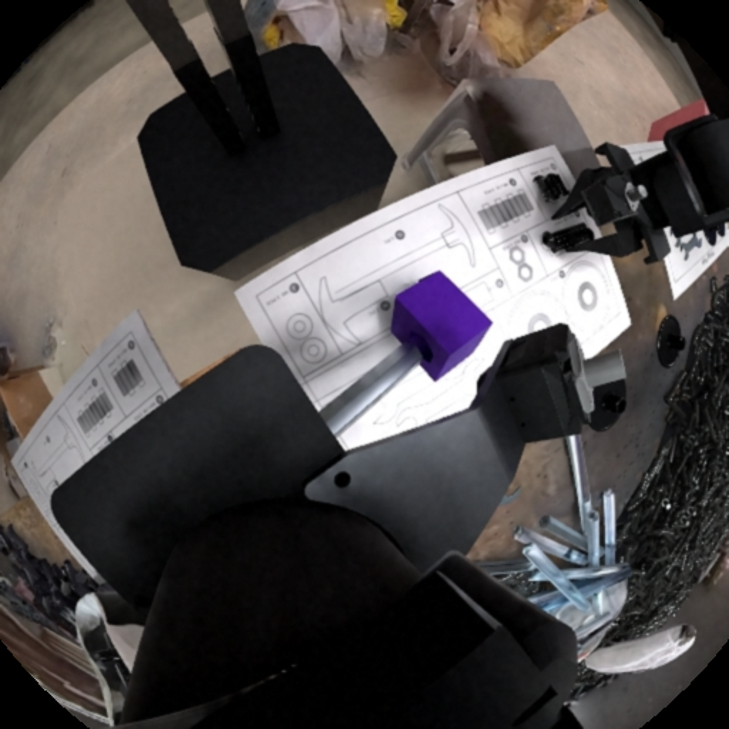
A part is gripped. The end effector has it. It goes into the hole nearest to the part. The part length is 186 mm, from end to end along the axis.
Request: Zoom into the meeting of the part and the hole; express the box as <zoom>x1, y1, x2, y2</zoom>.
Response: <zoom>320, 290, 470, 440</zoom>
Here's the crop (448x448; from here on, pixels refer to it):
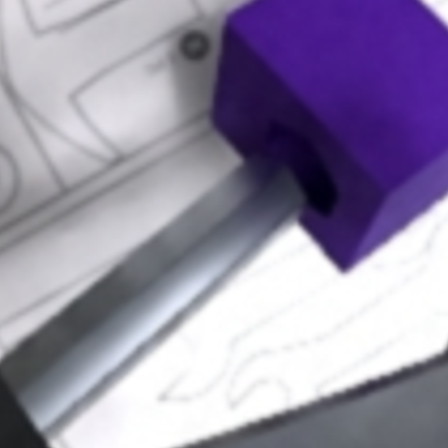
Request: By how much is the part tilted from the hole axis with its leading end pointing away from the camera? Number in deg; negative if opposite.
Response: 15
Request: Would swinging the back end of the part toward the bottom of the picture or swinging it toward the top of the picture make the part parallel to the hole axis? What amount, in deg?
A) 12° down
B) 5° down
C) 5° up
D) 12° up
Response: C
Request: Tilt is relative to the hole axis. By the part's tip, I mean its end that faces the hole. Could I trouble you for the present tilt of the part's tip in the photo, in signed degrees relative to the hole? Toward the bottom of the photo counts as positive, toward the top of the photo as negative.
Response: -5°
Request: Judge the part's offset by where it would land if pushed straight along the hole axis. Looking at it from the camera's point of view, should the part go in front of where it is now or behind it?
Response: front
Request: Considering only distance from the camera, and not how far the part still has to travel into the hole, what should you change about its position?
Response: Move it closer to the camera
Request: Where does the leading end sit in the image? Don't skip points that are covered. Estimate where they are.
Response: [274, 188]
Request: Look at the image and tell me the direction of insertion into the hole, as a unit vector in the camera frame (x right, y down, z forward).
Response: [0.81, -0.53, 0.25]
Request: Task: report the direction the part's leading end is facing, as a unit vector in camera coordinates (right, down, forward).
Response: [0.69, -0.54, 0.49]
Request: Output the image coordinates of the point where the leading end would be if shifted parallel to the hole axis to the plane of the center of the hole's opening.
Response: [290, 177]
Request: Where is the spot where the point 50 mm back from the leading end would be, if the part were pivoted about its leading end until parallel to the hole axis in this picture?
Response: [87, 316]
